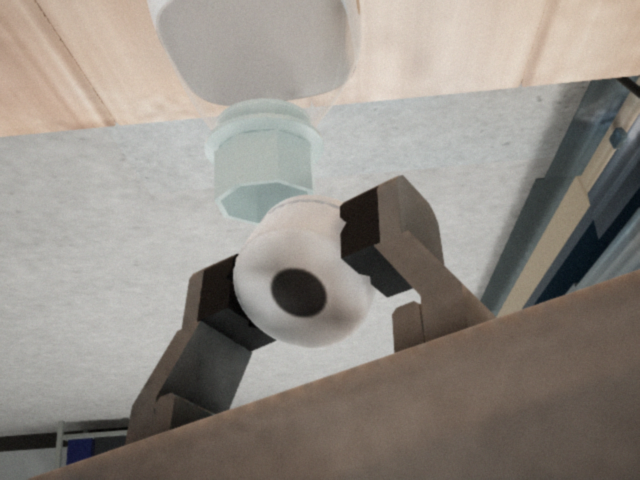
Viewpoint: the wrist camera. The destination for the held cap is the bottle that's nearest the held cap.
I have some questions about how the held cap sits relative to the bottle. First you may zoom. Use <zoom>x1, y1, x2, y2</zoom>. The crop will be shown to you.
<zoom>130, 90, 460, 420</zoom>
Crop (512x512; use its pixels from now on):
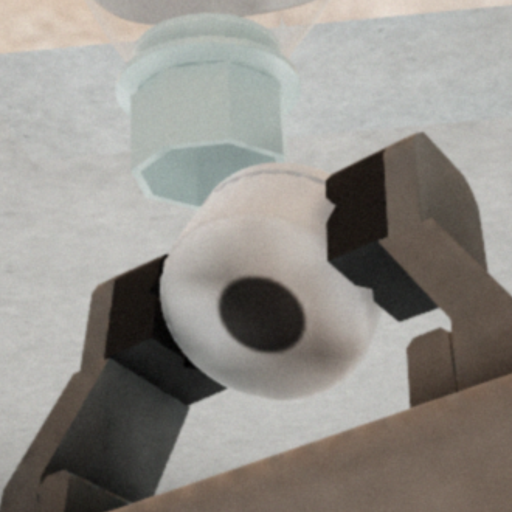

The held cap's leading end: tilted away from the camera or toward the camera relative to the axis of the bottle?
away

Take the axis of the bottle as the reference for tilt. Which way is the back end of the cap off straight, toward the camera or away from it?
Toward the camera, by 37.3°.

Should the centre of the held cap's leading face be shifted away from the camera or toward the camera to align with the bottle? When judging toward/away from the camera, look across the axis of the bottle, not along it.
away

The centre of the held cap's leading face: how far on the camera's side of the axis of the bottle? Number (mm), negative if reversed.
+3.2

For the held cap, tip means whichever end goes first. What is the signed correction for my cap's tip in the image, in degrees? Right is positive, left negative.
-18.5°
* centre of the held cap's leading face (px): [293, 253]
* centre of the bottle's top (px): [212, 177]
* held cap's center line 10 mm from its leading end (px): [275, 287]
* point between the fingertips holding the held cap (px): [275, 227]
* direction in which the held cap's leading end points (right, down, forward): [0.26, -0.48, 0.84]
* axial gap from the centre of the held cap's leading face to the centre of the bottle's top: 15.4 mm
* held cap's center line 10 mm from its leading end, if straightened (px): [297, 315]
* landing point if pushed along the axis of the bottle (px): [287, 164]
